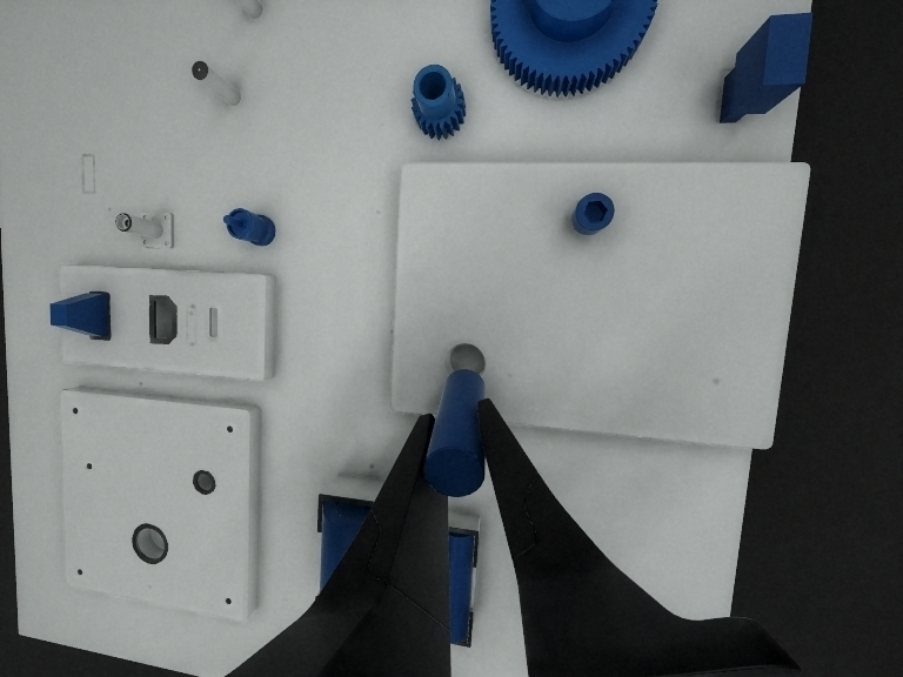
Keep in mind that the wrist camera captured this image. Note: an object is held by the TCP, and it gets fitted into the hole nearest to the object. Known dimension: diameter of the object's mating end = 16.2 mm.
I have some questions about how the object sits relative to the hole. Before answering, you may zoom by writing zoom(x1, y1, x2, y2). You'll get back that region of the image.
zoom(370, 320, 560, 510)
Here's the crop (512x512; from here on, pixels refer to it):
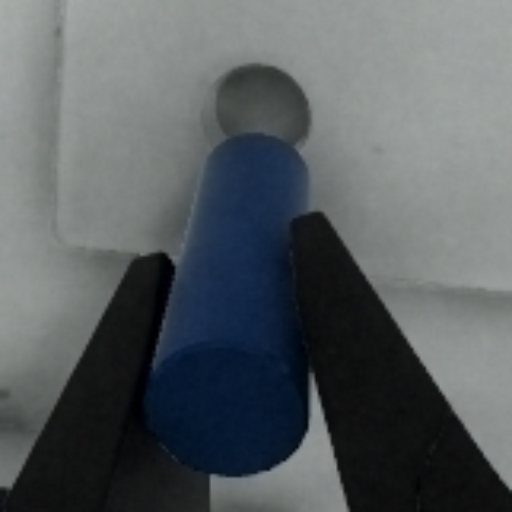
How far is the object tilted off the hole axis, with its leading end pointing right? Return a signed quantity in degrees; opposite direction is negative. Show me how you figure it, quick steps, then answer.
Leading end at [255, 182]
30 mm back along its center line: [239, 296]
If it were straight, that would be at [227, 235]
The difference has a component of 11.3 px right
At about 8.59 px/mm, that's 11.3 / 8.59 = 1.3 mm
Its back end leans asin(1.3 / 30) = 2° that way, so its leading end points left
So: -2
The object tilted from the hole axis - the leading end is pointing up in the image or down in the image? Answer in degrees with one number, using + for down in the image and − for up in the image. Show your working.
Leading end at [255, 182]
30 mm back along its center line: [239, 296]
If it were straight, that would be at [227, 235]
The difference has a component of 62.7 px down in the image
At about 8.45 px/mm, that's 62.7 / 8.45 = 7.4 mm
Its back end leans asin(7.4 / 30) = 14° that way, so its leading end points up in the image
So: -14
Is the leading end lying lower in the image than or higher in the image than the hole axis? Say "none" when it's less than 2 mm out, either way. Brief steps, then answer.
Leading end at [255, 182], hole at [255, 117]
Gap along the axis ≈ 8.6 mm
Pushed straight in, it lands at [261, 170]
Its miss has a component of 52.6 px down in the image
Scale that way ≈ 6.34 px/mm
Offset = 52.6 / 6.34 = 8.3 mm
So: lower
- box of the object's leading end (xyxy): [200, 132, 310, 230]
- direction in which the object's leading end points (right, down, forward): [0.10, -0.31, 0.94]
